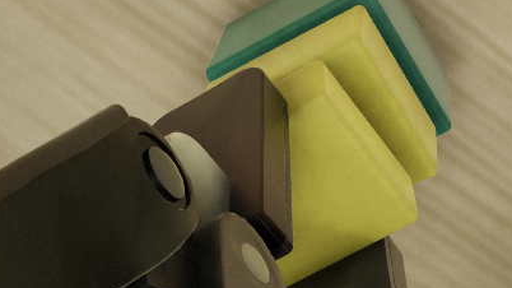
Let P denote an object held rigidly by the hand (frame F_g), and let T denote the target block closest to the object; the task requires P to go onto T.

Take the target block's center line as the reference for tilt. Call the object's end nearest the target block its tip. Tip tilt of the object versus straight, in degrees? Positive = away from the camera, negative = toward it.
-6°
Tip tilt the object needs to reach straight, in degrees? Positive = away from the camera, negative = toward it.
+6°
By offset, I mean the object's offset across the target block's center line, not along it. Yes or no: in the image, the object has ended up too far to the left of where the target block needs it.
Yes
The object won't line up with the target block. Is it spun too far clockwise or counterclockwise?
It's spun 2° too far counterclockwise.
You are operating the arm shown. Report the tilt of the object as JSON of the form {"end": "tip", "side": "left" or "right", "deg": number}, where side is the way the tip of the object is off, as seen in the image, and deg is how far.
{"end": "tip", "side": "left", "deg": 9}
